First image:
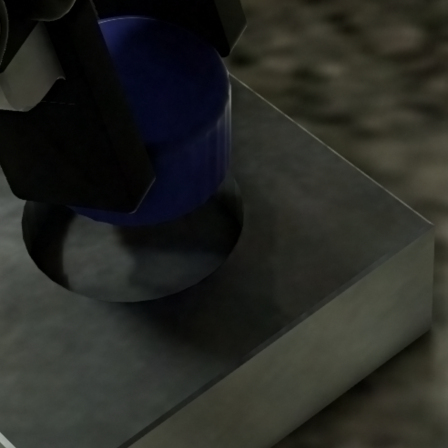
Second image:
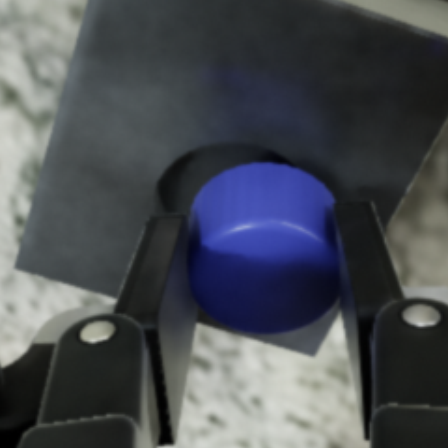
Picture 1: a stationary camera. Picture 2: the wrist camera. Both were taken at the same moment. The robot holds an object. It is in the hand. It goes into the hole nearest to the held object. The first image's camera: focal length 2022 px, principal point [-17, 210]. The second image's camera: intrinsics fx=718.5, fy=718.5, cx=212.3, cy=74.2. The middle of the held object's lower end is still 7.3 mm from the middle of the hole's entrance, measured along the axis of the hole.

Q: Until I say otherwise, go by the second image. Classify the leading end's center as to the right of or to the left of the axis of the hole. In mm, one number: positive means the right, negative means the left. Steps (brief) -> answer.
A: Leading end at [264, 222], hole at [233, 212]
Gap along the axis ≈ 7.3 mm
Pushed straight in, it lands at [263, 201]
Its miss has a component of 30.6 px to the right
Scale that way ≈ 4.63 px/mm
Offset = 30.6 / 4.63 = 6.6 mm
=> 6.6

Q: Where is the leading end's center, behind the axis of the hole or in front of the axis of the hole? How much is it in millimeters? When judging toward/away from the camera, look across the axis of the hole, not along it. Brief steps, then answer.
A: The second image: leading end at [264, 222], hole at [233, 212]
The first image: leading end at [133, 151], hole at [132, 215]
Let g be the gap along the axis, d the offset away from the second image's camera, and s the offset to the right in the second image
s ≈ 6.6 mm
In the second image it looks 1.7 mm out along the axis: 0.6 g + 0.8 d - 0.03 s = 1.7
In the first image it looks 10.2 mm out along the axis: 0.67 g - 0.45 d + 0.6 s = 10.2
Solving: g = 7.3 mm, d = -3.1 mm
=> In front, 3.1 mm

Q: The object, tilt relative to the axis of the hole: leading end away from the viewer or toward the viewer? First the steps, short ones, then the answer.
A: If it were straight, the object would be seen about 37° from end-on
It's seen about 42° from end-on
Its rear end leans 42 - 37 = 5° away from the viewer, so its leading end points toward the viewer
=> Toward

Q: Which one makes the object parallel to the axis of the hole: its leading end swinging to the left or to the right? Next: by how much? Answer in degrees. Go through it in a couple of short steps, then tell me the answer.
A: Leading end at [264, 222]
10 mm back along its center line: [264, 257]
If it were straight, that would be at [264, 254]
The difference has a component of 0.3 px to the right
At about 5.18 px/mm, that's 0.3 / 5.18 = 0.1 mm
Its rear end leans asin(0.1 / 10) = 1° that way, so its leading end points to the left
=> Right, 1°
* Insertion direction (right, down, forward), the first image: [0.14, 0.66, 0.73]
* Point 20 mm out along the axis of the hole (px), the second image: [230, 275]
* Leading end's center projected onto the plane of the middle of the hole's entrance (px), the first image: [137, 182]

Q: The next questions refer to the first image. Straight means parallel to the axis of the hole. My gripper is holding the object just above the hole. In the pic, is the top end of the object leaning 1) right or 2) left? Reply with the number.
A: 1

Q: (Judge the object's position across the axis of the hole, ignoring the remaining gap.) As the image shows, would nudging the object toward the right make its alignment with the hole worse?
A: Yes

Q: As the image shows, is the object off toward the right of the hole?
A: Yes
